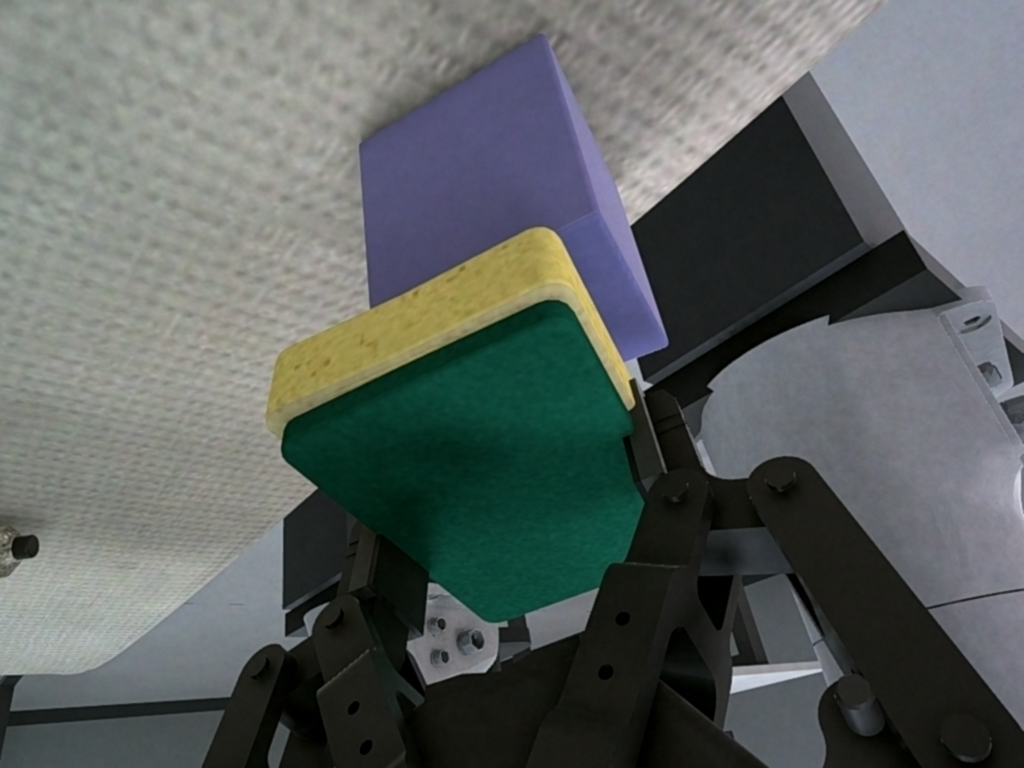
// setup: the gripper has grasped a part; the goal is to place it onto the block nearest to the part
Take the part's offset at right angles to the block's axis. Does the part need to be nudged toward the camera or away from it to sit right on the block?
Away from it
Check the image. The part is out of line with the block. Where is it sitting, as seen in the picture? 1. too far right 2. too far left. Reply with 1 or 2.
2
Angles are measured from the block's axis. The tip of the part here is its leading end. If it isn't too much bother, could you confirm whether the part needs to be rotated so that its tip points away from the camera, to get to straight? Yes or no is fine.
No
